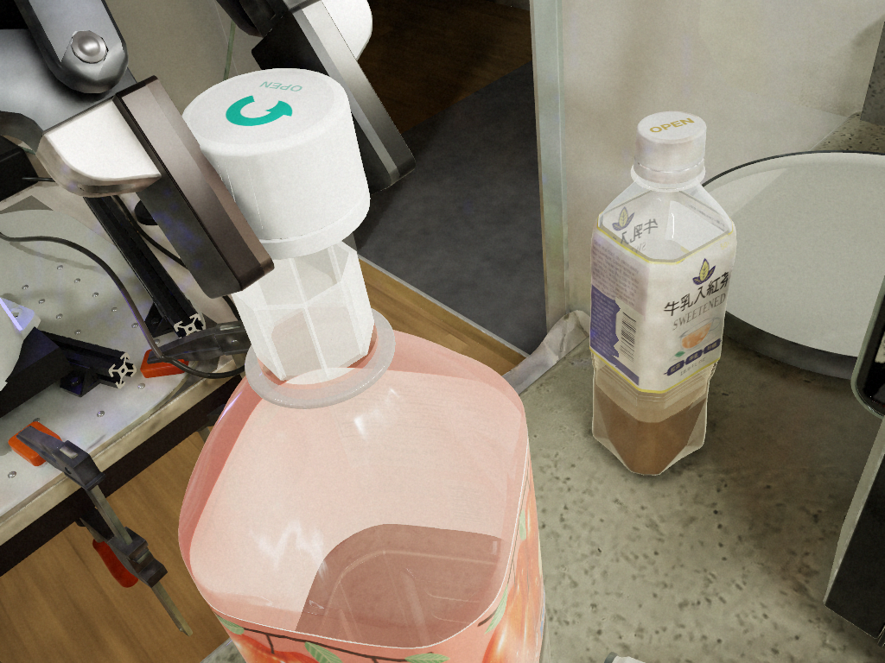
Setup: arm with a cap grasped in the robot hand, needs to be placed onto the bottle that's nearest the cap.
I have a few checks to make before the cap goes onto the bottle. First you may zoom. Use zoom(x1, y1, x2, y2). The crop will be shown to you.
zoom(160, 50, 510, 400)
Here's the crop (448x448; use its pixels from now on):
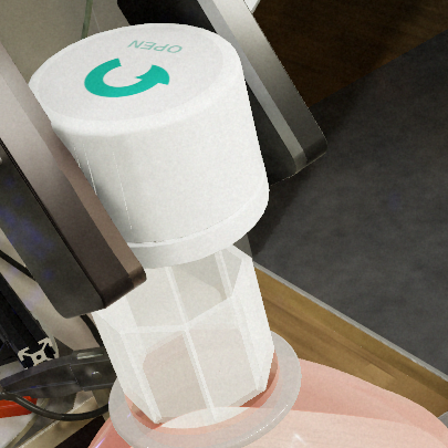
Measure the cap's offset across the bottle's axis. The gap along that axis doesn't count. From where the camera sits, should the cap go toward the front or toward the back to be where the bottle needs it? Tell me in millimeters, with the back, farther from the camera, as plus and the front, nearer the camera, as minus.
-6.1 mm
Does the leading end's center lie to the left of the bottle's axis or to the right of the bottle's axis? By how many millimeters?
Right, 3.3 mm
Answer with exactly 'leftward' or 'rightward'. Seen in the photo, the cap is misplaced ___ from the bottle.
rightward
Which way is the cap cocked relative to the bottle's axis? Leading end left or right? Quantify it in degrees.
Left, 1.0°
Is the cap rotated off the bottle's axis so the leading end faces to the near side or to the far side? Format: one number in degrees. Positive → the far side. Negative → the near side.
+3.8
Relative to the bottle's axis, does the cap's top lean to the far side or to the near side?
Near side
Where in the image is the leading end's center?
(168, 204)
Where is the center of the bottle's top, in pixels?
(169, 280)
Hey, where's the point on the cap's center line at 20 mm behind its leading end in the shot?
(136, 90)
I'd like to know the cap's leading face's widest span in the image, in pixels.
205 px
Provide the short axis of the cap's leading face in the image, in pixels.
115 px
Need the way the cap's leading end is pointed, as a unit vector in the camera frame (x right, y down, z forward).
[0.09, 0.70, 0.71]
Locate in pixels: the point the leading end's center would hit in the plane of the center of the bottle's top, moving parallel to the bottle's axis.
(183, 254)
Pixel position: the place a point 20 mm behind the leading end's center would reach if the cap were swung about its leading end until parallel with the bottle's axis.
(132, 87)
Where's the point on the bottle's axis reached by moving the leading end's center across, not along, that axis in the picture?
(153, 230)
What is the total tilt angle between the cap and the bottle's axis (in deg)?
4.0°
